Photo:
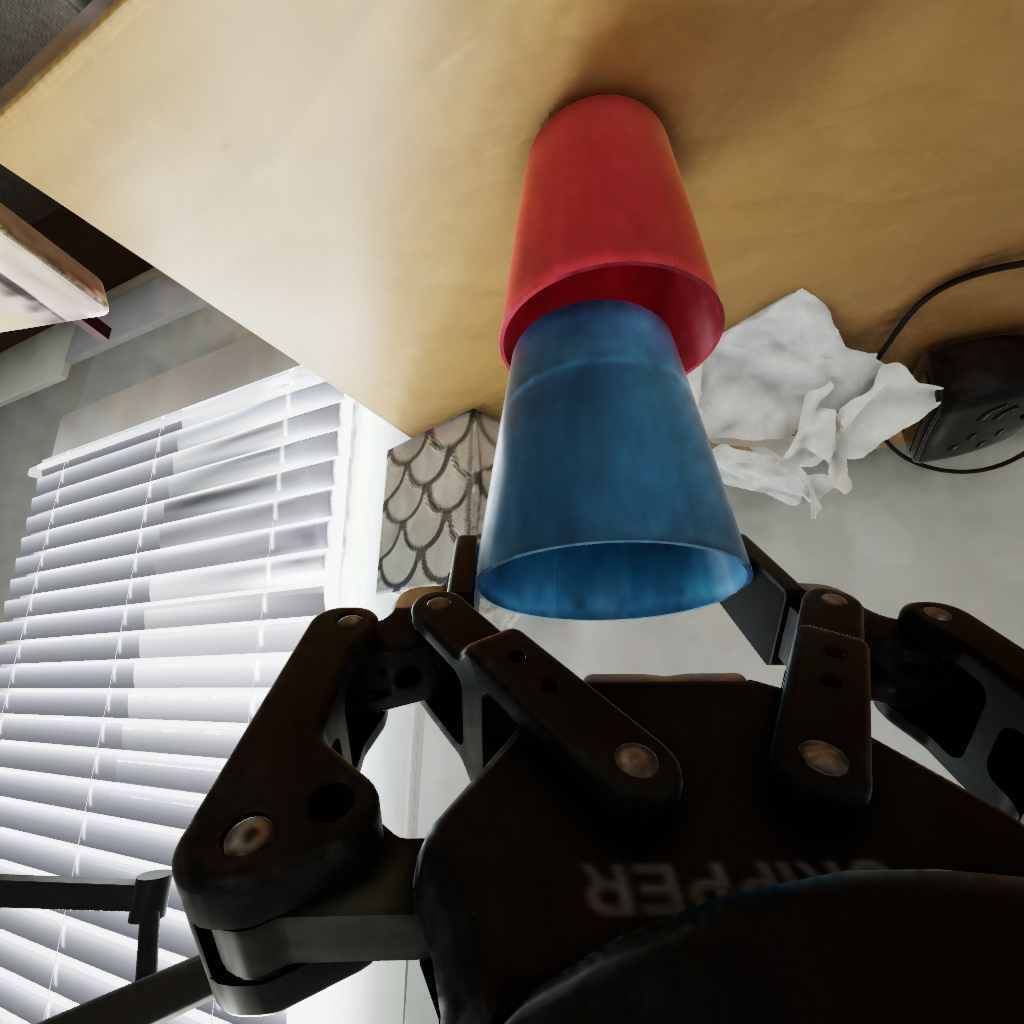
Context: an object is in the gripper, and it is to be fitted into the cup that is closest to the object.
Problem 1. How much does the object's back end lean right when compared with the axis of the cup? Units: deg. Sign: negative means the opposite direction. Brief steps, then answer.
Leading end at [591, 361]
50 mm back along its center line: [600, 486]
If it were straight, that would be at [598, 493]
The difference has a component of 2.3 px right
At about 3.18 px/mm, that's 2.3 / 3.18 = 0.7 mm
Its back end leans asin(0.7 / 50) = 1° that way, so its leading end points left
Final answer: 1
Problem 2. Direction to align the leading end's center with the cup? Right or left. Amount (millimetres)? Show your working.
Leading end at [591, 361], cup at [608, 345]
Gap along the axis ≈ 4.8 mm
Pushed straight in, it lands at [590, 349]
Its miss has a component of 17.7 px left
Scale that way ≈ 2.87 px/mm
Offset = 17.7 / 2.87 = 6.2 mm
Final answer: Right, 6.2 mm
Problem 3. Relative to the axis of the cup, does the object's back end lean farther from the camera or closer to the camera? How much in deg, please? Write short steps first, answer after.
Leading end at [591, 361]
50 mm back along its center line: [600, 486]
If it were straight, that would be at [598, 493]
The difference has a component of 6.4 px closer to the camera
At about 1.09 px/mm, that's 6.4 / 1.09 = 5.9 mm
Its back end leans asin(5.9 / 50) = 7° that way, so its leading end points farther from the camera
Final answer: Closer, 7°
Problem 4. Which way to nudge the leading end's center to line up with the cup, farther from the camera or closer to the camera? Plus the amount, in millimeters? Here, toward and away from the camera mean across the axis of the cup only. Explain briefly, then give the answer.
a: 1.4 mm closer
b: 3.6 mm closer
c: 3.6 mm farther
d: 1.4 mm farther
Leading end at [591, 361], cup at [608, 345]
Gap along the axis ≈ 4.8 mm
Pushed straight in, it lands at [590, 349]
Its miss has a component of 2.4 px farther from the camera
Scale that way ≈ 1.7 px/mm
Offset = 2.4 / 1.7 = 1.4 mm
Final answer: a
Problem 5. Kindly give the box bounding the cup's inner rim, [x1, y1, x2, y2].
[504, 265, 720, 399]
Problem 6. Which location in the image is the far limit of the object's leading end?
[595, 408]
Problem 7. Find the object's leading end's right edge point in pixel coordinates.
[674, 350]
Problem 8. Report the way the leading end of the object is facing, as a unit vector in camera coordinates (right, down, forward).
[0.01, -0.91, 0.42]
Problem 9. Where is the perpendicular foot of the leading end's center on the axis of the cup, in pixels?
[609, 357]
